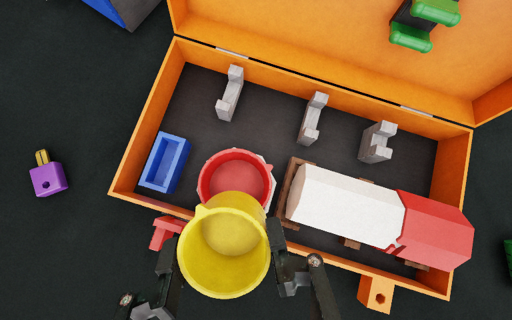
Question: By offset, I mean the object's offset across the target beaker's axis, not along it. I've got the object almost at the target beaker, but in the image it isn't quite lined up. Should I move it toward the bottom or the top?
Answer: top

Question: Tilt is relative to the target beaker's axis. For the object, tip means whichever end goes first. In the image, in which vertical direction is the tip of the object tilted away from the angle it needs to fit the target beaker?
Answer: Up

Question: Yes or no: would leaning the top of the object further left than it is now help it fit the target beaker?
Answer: no

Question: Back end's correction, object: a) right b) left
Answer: a

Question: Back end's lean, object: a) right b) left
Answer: b
